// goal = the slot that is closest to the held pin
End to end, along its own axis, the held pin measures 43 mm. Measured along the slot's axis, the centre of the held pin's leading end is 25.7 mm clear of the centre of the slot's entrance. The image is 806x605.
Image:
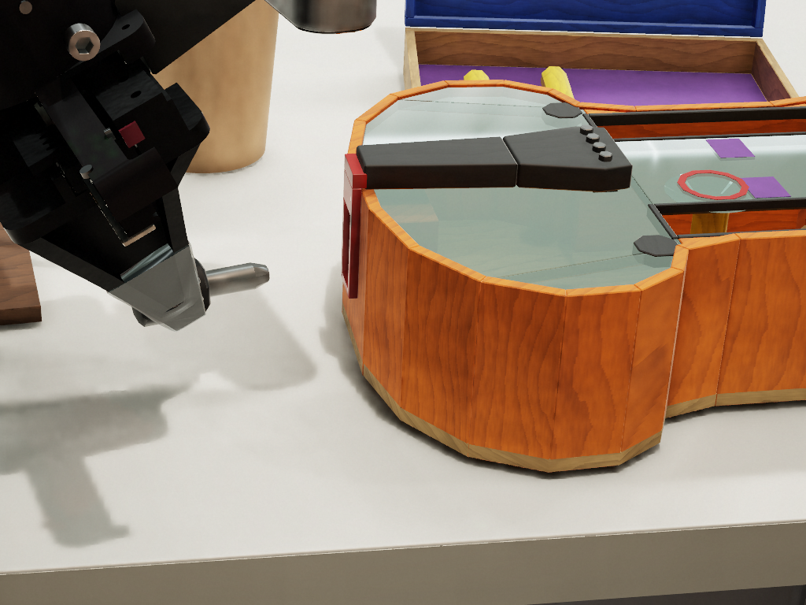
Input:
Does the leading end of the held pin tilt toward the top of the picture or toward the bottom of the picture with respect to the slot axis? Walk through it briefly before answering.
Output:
Leading end at [267, 273]
20 mm back along its center line: [206, 284]
If it were straight, that would be at [203, 276]
The difference has a component of 7.9 px toward the bottom of the picture
At about 3.21 px/mm, that's 7.9 / 3.21 = 2.5 mm
Its tail end leans asin(2.5 / 20) = 7° that way, so its leading end points toward the top of the picture
=> up
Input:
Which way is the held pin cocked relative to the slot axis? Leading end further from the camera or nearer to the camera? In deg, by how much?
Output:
10 degrees further
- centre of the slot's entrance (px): [346, 243]
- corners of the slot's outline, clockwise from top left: [344, 201], [349, 215], [348, 285], [342, 270]
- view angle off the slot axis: 81 degrees
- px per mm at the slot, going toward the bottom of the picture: 3.2
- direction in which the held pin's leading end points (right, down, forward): [0.92, -0.19, 0.35]
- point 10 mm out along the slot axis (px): [315, 245]
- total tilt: 12 degrees
